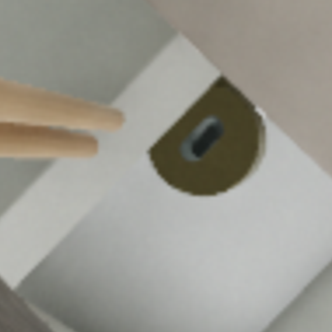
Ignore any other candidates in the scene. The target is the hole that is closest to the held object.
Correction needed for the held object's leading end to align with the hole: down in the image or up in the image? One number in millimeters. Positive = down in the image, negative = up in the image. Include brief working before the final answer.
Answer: Leading end at [101, 133], hole at [201, 139]
Gap along the axis ≈ 129.7 mm
Pushed straight in, it lands at [171, 133]
Its miss has a component of 5.7 px up in the image
Scale that way ≈ 3.69 px/mm
Offset = 5.7 / 3.69 = 1.5 mm
Answer: 1.5
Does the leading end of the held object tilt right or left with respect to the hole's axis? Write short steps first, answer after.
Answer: Leading end at [101, 133]
50 mm back along its center line: [40, 125]
If it were straight, that would be at [56, 133]
The difference has a component of 16.0 px left
At about 5.89 px/mm, that's 16.0 / 5.89 = 2.7 mm
Its back end leans asin(2.7 / 50) = 3° that way, so its leading end points right
Answer: right
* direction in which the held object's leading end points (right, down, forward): [0.25, 0.14, 0.96]
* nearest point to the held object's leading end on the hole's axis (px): [142, 141]
